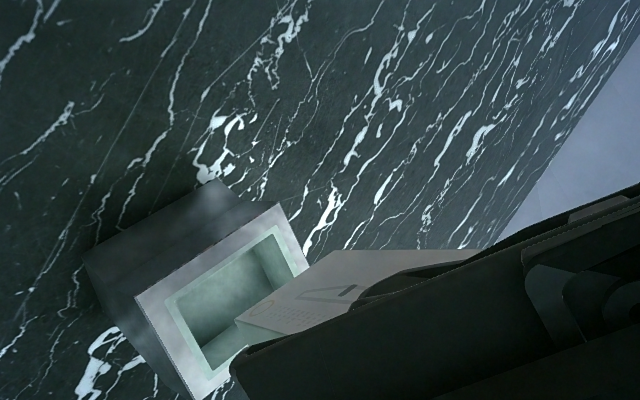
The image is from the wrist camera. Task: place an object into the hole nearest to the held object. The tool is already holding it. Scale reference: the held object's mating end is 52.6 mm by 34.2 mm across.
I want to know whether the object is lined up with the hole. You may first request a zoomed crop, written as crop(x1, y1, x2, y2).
crop(160, 110, 450, 400)
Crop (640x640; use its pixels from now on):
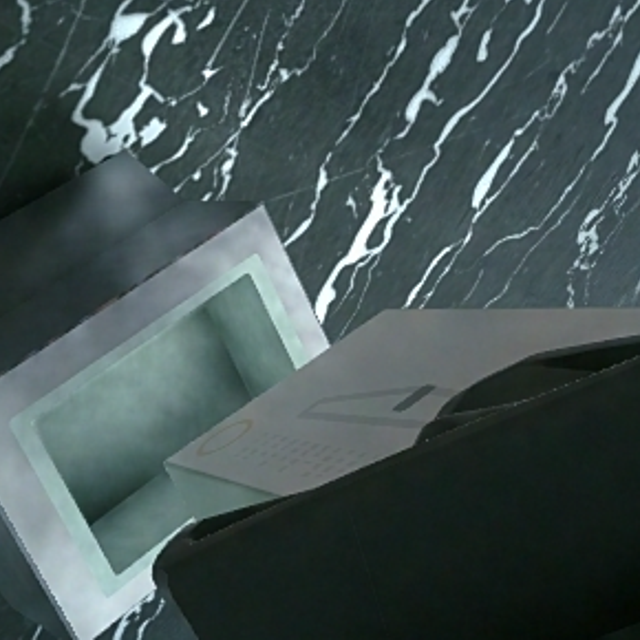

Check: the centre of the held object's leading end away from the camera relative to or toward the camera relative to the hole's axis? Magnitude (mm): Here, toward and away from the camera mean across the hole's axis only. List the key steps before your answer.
Leading end at (321, 459), hole at (184, 419)
Gap along the axis ≈ 35.1 mm
Pushed straight in, it lands at (226, 433)
Its miss has a component of 43.8 px away from the camera
Scale that way ≈ 4.2 px/mm
Offset = 43.8 / 4.2 = 10.4 mm
So: Away, 10.4 mm

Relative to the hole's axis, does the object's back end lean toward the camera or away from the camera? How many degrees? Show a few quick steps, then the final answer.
Leading end at (321, 459)
10 mm back along its center line: (344, 464)
If it were straight, that would be at (352, 467)
The difference has a component of 7.8 px toward the camera
At about 4.45 px/mm, that's 7.8 / 4.45 = 1.8 mm
Its back end leans asin(1.8 / 10) = 10° that way, so its leading end points away from the camera
So: Toward, 10°

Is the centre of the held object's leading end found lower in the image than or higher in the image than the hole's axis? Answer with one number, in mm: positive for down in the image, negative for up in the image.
0.5
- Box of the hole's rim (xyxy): [29, 271, 319, 577]
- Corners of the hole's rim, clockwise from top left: (29, 421), (248, 271), (319, 417), (116, 577)
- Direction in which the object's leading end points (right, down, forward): [-0.44, 0.07, 0.90]
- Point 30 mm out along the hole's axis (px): (262, 440)
